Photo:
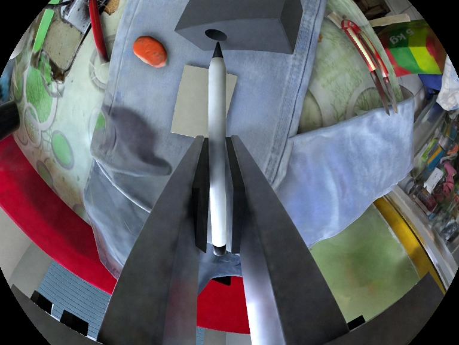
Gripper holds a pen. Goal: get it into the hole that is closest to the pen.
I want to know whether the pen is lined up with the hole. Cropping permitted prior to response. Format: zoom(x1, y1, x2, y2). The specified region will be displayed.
zoom(160, 0, 260, 100)
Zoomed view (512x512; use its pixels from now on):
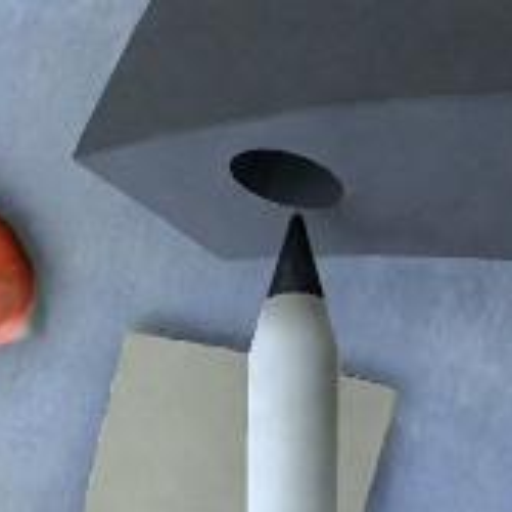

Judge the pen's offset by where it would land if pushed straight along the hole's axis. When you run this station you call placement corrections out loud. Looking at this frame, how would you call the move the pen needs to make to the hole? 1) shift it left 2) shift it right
1

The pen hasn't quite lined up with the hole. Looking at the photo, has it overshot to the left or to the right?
It has overshot to the right.

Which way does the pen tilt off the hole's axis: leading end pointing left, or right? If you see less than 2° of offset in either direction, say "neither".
left

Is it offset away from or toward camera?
Away

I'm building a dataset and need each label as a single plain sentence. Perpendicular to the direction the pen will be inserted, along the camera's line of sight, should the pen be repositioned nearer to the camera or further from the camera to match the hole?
It should be repositioned nearer to the camera.
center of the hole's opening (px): (286, 180)
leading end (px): (297, 211)
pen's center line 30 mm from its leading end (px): (293, 459)
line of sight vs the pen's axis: 62°
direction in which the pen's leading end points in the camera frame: [0.00, -0.96, -0.28]
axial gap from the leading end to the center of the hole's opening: 1.6 mm
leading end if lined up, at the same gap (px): (281, 191)
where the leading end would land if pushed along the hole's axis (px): (301, 199)
